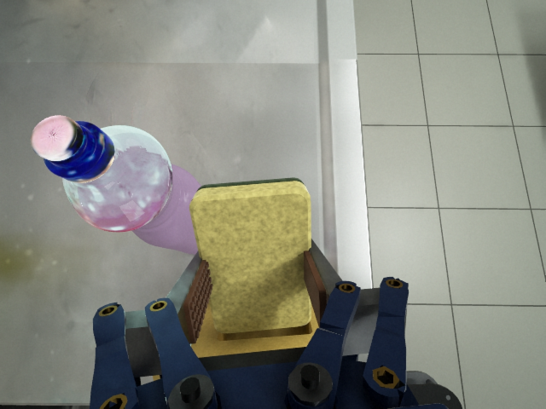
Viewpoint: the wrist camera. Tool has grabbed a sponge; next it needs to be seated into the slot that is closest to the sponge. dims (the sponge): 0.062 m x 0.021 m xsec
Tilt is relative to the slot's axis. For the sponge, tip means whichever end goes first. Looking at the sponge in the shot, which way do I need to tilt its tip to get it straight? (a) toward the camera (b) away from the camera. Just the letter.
a
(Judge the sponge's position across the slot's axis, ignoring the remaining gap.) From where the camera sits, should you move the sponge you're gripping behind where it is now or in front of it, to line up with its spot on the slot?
Behind
